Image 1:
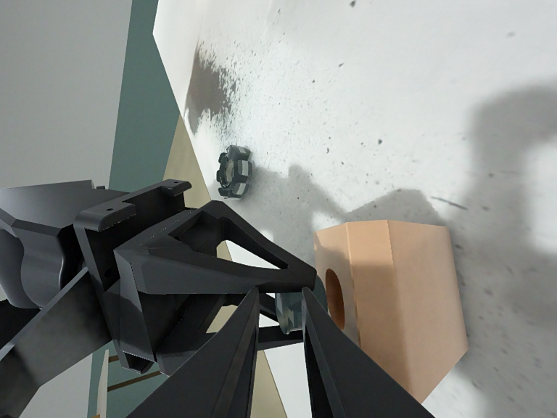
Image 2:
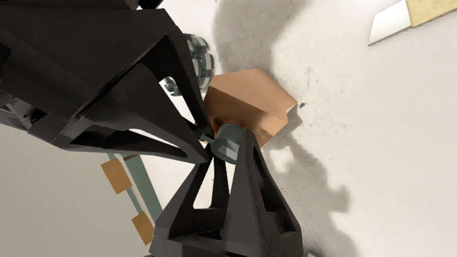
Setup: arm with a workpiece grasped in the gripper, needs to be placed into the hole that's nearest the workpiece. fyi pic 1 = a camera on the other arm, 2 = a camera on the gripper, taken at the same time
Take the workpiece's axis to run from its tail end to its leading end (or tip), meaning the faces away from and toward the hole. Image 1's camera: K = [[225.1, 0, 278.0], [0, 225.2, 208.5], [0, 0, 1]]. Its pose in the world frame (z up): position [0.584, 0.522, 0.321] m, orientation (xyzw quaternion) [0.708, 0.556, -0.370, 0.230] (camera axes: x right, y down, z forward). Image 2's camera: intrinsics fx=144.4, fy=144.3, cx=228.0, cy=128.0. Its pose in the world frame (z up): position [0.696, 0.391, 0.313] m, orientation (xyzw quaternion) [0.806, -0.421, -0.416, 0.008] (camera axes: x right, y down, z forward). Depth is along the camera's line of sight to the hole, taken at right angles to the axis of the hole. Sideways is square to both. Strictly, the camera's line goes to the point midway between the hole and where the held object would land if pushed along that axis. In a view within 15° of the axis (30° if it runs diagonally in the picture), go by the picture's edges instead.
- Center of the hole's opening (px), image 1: x=333, y=297
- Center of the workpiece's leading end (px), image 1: x=315, y=298
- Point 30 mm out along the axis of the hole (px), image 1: x=277, y=301
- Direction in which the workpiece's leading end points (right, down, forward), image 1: [0.98, -0.02, 0.21]
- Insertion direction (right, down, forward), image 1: [1.00, -0.06, 0.04]
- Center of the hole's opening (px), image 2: x=228, y=128
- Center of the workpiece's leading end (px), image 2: x=235, y=136
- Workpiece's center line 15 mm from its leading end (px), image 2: x=230, y=148
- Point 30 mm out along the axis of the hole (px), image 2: x=223, y=153
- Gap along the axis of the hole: 0.8 cm
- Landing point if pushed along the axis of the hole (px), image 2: x=236, y=130
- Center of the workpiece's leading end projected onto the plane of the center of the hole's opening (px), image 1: x=330, y=297
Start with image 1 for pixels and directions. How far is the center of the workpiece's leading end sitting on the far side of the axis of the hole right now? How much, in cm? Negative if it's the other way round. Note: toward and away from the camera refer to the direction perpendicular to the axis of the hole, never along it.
0.8
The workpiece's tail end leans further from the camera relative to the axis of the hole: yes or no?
No
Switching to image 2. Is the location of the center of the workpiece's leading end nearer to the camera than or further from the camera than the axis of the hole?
Further
